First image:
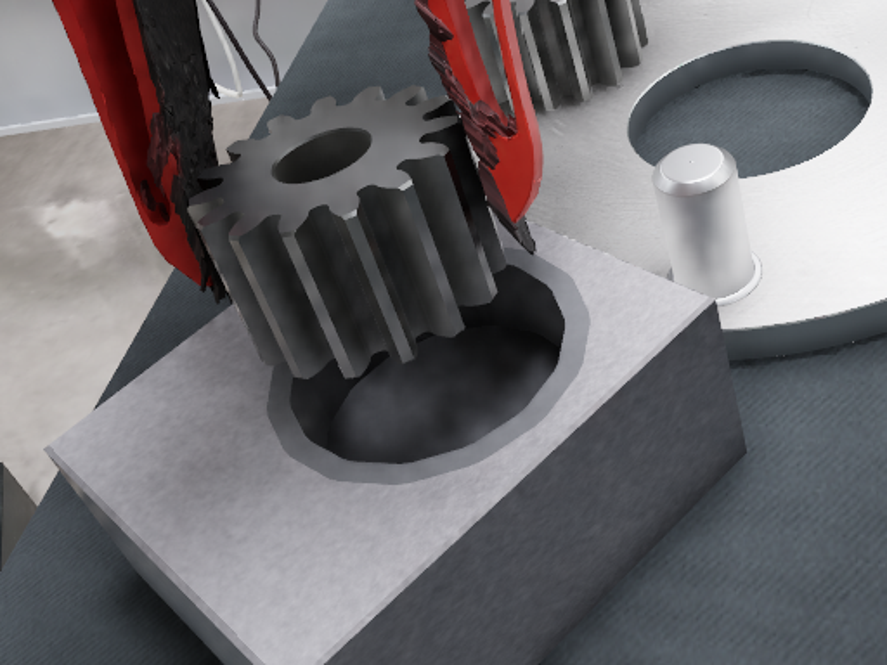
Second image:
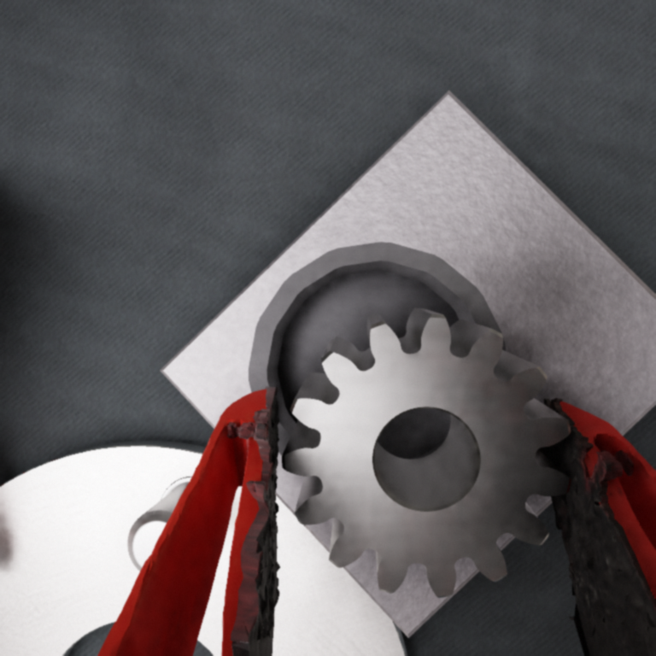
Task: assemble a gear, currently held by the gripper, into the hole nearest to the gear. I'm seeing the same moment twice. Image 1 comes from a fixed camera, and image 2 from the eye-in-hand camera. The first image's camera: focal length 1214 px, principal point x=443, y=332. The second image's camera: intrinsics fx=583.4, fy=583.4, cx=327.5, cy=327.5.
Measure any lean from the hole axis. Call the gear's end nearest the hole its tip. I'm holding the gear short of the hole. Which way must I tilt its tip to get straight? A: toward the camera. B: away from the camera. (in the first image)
B

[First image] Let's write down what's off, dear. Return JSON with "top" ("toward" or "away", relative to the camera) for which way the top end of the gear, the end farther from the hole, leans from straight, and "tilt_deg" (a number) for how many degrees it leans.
{"top": "away", "tilt_deg": 6}

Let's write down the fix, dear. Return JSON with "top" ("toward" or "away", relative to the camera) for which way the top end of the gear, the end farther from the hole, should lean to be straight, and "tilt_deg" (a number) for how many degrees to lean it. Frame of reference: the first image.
{"top": "toward", "tilt_deg": 6}

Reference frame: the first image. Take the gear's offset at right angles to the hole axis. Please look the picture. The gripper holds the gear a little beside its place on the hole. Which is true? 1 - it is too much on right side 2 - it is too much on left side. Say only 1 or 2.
2

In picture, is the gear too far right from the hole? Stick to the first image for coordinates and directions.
No

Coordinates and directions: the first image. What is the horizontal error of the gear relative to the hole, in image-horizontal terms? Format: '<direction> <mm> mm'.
left 2.9 mm

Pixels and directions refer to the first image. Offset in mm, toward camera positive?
-10.5 mm

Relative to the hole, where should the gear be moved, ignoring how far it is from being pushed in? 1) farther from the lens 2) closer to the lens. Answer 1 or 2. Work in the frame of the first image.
2

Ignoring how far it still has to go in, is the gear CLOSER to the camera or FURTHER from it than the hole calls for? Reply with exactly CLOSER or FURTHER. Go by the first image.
FURTHER
